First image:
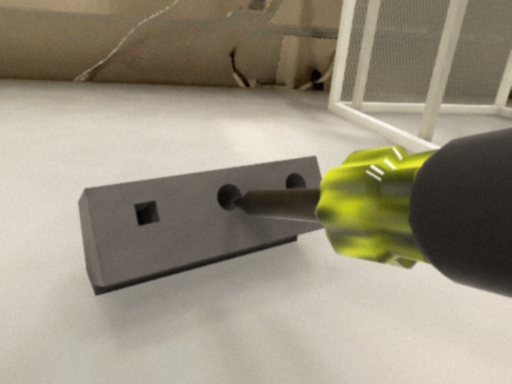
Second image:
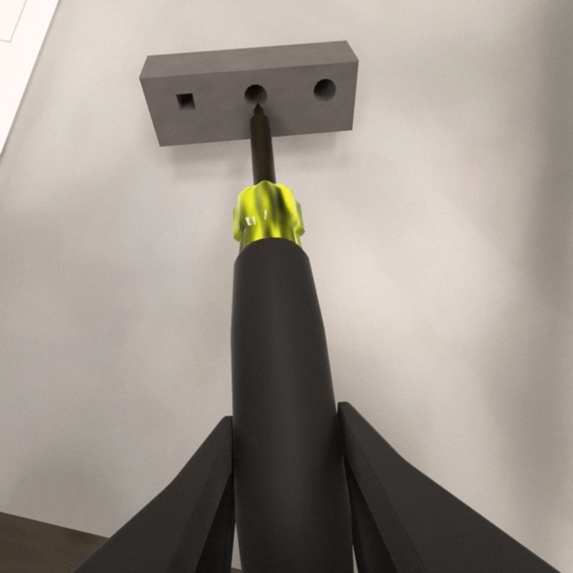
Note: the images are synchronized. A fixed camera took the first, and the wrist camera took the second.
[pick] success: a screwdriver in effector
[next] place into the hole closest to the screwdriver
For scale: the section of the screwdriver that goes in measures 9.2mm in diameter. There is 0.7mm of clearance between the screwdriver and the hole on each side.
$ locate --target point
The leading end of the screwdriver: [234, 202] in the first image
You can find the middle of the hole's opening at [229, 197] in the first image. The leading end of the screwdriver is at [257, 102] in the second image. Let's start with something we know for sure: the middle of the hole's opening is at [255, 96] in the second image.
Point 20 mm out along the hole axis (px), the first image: [254, 187]
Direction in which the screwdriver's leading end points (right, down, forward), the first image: [-0.50, 0.01, 0.87]
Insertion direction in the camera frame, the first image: [-0.48, 0.19, 0.86]
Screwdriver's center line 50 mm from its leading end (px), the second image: [264, 179]
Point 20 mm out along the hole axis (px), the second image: [258, 116]
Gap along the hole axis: 0.0013 m
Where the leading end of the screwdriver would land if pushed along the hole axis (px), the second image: [257, 101]
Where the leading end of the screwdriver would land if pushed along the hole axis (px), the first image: [232, 202]

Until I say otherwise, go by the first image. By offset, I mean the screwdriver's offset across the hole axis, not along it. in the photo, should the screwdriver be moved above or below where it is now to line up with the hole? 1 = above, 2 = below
1

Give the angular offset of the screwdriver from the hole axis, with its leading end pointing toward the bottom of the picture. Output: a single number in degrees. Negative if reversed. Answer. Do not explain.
-10

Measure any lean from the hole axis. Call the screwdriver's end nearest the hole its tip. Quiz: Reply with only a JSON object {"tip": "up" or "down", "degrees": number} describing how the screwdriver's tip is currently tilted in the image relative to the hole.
{"tip": "up", "degrees": 10}
